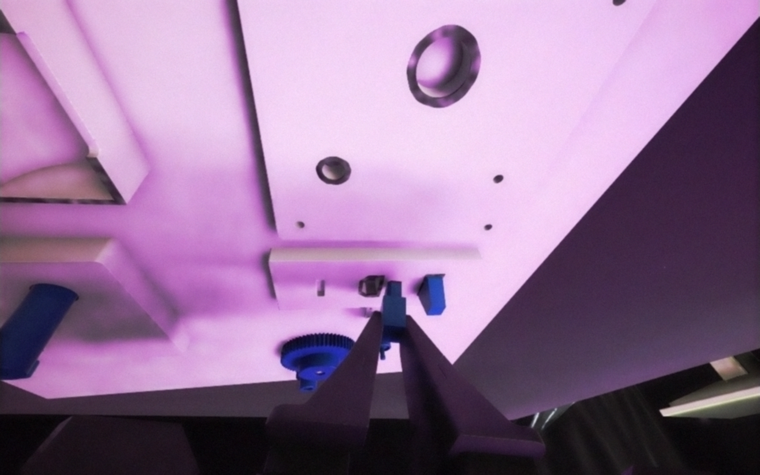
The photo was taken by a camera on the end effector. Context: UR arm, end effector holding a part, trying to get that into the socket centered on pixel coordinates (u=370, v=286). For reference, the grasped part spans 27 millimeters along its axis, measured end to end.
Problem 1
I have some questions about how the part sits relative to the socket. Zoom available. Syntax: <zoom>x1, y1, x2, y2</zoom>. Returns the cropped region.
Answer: <zoom>330, 250, 460, 380</zoom>
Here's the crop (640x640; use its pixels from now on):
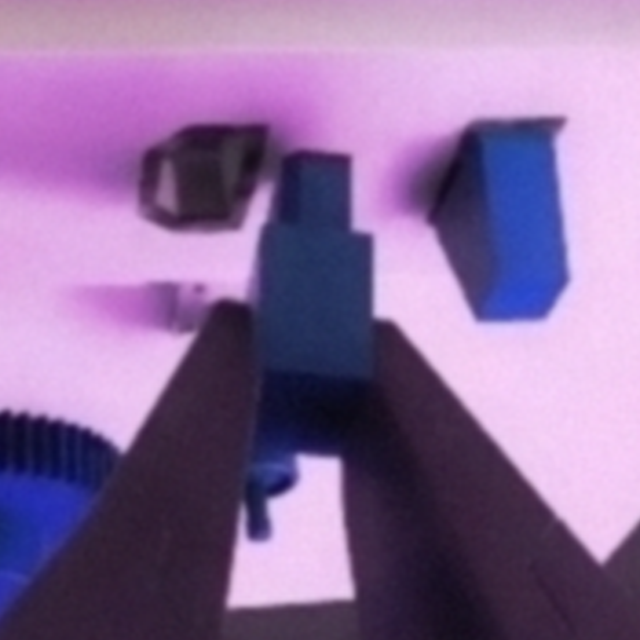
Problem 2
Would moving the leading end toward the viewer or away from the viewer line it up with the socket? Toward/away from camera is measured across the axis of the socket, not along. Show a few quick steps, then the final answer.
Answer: Leading end at [307, 189], socket at [198, 181]
Gap along the axis ≈ 5.7 mm
Pushed straight in, it lands at [300, 147]
Its miss has a component of 18.9 px toward the viewer
Scale that way ≈ 4.62 px/mm
Offset = 18.9 / 4.62 = 4.1 mm
=> away
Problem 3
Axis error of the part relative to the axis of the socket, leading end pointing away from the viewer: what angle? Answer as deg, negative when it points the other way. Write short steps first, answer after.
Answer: If it were straight, the part would be seen about 59° from end-on
It's seen about 59° from end-on
Its rear end leans 59 - 59 = 0°
=> 0
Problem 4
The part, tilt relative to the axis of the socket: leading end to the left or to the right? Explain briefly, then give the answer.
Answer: Leading end at [307, 189]
20 mm back along its center line: [301, 354]
If it were straight, that would be at [334, 351]
The difference has a component of 33.1 px to the left
At about 9.46 px/mm, that's 33.1 / 9.46 = 3.5 mm
Its rear end leans asin(3.5 / 20) = 10° that way, so its leading end points to the right
=> right
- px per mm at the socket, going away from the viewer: 4.5
